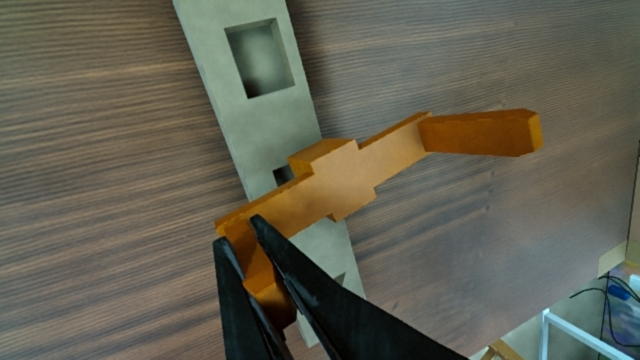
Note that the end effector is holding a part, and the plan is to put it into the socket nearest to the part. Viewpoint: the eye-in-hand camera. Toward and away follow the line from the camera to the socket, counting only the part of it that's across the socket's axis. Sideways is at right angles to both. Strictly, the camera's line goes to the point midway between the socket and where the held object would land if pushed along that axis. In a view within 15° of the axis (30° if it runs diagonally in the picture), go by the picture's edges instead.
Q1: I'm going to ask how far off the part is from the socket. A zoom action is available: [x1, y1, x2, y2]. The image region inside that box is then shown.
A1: [220, 60, 460, 300]
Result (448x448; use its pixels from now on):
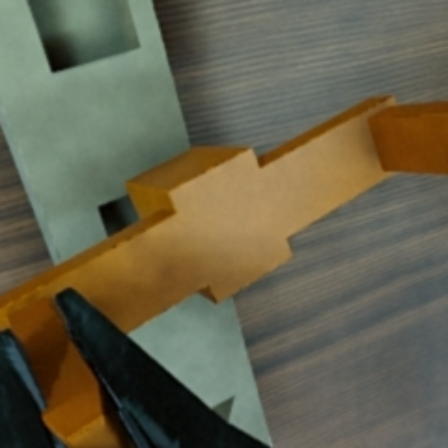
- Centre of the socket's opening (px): (154, 240)
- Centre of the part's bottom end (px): (180, 211)
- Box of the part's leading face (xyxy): [123, 146, 231, 275]
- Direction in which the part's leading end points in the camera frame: [-0.40, -0.13, 0.91]
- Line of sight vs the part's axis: 24°
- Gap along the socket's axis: 1.9 mm
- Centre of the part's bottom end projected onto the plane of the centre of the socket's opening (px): (177, 209)
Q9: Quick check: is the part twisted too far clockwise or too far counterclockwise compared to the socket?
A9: counterclockwise
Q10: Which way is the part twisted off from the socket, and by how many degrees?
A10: Counterclockwise, 6°
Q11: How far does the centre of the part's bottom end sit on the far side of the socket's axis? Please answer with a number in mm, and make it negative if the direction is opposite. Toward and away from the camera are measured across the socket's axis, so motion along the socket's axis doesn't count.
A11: 1.3
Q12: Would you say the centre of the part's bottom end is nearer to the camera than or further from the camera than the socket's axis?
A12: Further
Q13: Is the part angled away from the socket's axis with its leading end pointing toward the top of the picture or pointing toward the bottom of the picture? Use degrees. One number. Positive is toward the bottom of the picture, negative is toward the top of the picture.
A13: 4
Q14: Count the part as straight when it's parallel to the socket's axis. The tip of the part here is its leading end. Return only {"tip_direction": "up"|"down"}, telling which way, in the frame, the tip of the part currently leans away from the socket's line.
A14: {"tip_direction": "down"}
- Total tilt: 5°
